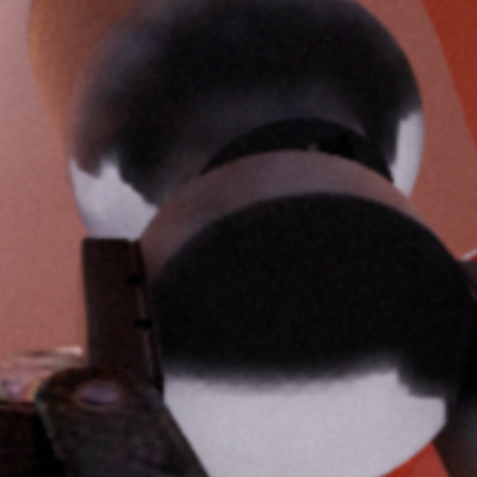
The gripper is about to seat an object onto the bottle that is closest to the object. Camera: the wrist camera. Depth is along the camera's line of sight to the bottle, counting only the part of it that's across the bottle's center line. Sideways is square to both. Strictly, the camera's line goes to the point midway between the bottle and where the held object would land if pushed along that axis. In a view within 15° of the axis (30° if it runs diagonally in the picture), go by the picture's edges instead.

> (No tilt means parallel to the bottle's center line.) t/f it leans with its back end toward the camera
true
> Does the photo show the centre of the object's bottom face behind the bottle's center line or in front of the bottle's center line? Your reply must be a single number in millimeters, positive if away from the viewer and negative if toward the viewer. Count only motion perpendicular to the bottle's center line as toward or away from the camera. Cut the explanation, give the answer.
-6.0
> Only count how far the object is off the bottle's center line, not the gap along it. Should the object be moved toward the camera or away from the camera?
away from the camera
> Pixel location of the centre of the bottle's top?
(288, 220)
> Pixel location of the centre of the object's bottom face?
(280, 301)
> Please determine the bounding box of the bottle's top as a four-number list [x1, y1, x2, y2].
[181, 117, 397, 315]
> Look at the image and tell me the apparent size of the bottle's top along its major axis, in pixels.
222 px
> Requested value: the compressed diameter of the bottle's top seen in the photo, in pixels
186 px
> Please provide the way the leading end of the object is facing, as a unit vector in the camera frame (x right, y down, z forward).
[0.04, -0.39, 0.92]
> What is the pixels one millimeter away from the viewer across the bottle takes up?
6.1
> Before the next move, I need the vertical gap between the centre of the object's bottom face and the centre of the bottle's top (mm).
26.0 mm
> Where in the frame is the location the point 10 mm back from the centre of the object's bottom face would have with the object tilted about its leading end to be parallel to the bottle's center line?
(303, 343)
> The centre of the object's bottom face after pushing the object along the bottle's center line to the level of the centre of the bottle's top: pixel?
(229, 212)
